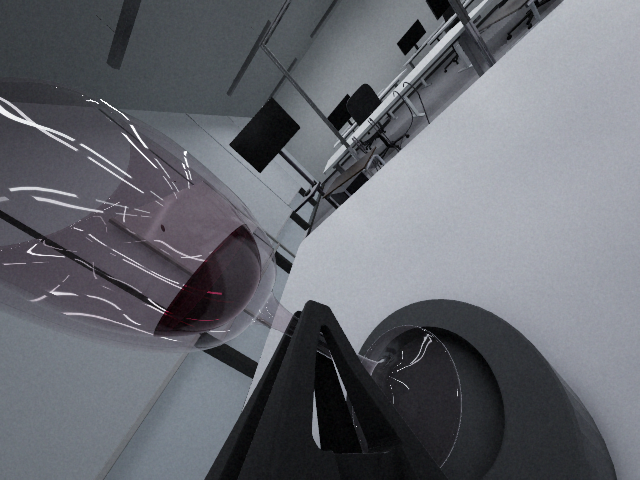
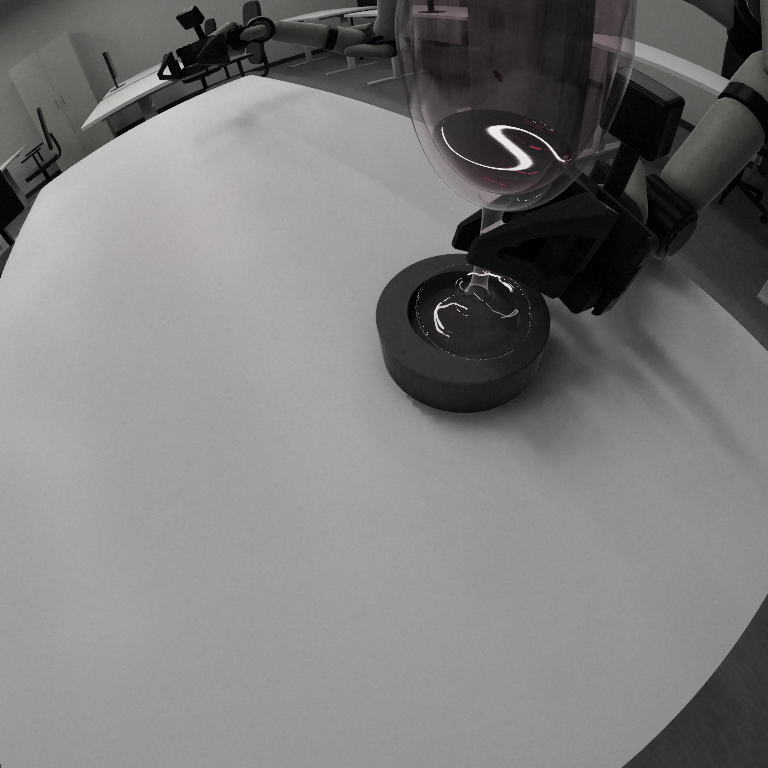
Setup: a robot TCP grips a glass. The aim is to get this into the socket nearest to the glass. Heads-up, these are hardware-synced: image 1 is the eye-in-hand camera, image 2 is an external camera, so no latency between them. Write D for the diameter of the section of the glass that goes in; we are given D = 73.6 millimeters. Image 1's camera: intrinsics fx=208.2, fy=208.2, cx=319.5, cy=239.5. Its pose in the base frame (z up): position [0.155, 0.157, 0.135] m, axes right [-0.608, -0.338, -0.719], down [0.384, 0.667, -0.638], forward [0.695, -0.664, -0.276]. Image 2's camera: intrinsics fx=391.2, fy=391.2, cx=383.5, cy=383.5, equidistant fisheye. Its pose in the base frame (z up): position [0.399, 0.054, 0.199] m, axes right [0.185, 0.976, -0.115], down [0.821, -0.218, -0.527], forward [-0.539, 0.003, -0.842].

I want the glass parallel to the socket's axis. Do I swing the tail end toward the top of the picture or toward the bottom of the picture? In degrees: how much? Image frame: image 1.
Up, 4°
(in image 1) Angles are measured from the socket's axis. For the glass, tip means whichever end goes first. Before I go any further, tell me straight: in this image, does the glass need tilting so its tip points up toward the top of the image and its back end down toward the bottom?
No
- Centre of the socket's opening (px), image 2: [463, 308]
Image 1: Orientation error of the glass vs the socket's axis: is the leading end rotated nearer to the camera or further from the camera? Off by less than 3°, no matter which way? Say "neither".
Nearer
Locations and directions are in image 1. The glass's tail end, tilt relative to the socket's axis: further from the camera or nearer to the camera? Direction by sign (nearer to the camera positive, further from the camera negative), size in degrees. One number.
-6
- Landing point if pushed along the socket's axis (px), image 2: [473, 317]
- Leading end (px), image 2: [473, 310]
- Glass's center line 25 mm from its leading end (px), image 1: [365, 369]
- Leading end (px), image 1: [398, 388]
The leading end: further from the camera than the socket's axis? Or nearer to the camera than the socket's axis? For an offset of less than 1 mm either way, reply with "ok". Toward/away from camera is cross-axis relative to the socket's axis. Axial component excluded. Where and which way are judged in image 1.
Further
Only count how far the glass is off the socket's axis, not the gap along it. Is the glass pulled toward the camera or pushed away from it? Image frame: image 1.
pushed
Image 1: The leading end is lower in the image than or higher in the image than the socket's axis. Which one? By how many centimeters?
Lower, 0.7 cm
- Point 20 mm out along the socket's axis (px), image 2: [464, 286]
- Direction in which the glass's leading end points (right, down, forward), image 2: [0.07, 0.42, 0.90]
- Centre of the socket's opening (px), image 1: [421, 389]
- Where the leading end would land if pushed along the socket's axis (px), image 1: [406, 394]
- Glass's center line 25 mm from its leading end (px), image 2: [478, 285]
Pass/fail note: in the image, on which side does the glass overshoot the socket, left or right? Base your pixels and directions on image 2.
Right
